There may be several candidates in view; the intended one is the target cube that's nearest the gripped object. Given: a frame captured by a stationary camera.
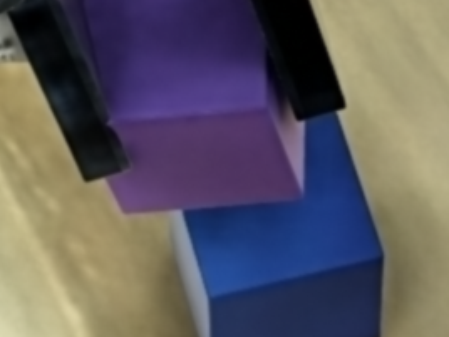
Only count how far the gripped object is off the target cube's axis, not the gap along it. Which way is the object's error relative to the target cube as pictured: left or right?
Left
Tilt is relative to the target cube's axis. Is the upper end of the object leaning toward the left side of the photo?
Yes
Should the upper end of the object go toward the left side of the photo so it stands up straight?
No
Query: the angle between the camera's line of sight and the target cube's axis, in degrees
31 degrees
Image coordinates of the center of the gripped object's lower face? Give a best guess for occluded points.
(214, 127)
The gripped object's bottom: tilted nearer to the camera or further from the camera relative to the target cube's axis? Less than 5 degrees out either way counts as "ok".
ok
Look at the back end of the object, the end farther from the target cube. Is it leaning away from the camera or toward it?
Toward it
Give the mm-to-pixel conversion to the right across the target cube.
7.1
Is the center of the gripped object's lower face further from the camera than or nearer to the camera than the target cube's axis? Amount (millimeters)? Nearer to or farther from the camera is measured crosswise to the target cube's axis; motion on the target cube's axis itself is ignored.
further, 3.7 mm
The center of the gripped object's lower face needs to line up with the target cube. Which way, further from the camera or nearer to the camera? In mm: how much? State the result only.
nearer, 3.7 mm
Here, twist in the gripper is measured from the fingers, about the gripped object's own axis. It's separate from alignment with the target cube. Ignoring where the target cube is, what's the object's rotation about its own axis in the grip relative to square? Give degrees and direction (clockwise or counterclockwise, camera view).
13° clockwise
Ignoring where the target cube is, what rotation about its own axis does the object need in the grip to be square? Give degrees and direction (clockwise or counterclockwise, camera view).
13° counterclockwise
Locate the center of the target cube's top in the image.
(273, 201)
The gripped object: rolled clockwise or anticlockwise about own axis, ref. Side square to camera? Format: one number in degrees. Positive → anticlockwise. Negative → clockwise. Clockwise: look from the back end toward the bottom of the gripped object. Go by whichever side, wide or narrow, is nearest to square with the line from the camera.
-22
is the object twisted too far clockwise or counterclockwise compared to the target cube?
clockwise
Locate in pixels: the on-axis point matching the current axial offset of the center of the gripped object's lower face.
(272, 149)
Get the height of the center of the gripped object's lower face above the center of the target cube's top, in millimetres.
14.0 mm
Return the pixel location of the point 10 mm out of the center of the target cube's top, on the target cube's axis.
(273, 164)
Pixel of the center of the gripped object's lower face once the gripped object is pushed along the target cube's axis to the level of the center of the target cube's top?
(216, 179)
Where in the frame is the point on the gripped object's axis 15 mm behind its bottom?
(190, 72)
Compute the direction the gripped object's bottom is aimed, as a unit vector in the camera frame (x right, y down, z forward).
[0.24, 0.50, 0.84]
